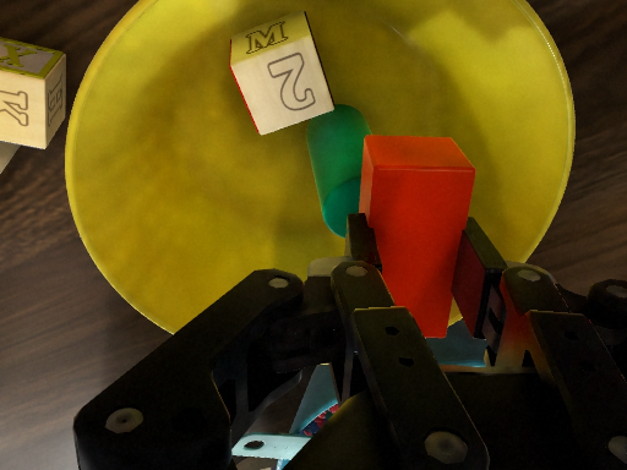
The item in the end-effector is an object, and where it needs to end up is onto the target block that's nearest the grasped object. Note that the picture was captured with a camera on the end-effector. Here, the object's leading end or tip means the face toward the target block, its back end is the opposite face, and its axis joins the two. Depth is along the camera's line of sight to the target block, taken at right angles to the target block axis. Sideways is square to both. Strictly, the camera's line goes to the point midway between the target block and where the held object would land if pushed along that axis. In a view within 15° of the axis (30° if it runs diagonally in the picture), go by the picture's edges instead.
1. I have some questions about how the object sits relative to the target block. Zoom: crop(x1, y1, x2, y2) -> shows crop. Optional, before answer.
crop(270, 100, 490, 320)
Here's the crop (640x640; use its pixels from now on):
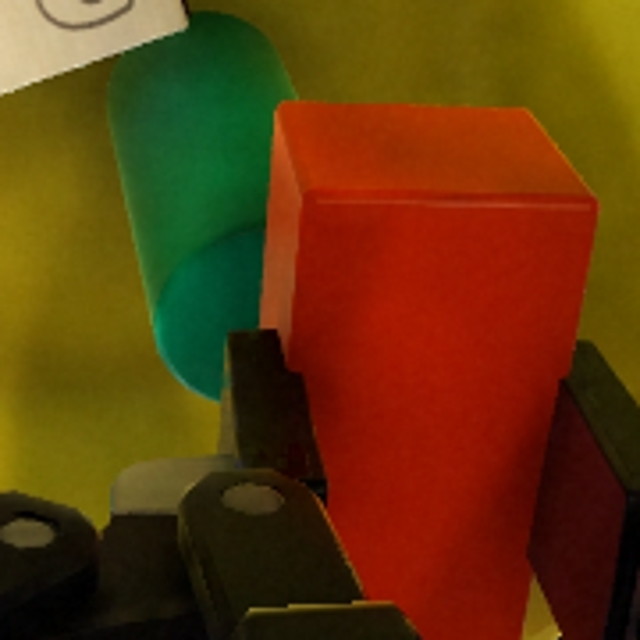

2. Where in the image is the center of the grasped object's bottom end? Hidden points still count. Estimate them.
[375, 342]

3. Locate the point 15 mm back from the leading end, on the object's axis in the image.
[394, 400]

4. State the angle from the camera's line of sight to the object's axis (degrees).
27

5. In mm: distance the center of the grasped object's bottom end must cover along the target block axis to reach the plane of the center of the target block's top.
8 mm

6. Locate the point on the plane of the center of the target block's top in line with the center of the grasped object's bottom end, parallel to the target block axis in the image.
[359, 304]

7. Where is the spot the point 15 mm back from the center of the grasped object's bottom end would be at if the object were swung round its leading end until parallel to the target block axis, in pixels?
[406, 419]

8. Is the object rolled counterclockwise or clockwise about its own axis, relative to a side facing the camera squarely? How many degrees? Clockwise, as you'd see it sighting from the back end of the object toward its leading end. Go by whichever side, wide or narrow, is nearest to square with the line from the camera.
22 degrees clockwise

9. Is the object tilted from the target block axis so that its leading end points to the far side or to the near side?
far side

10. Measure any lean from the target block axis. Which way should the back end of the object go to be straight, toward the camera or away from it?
Away from the camera, by 12°.

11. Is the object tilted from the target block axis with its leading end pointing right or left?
right
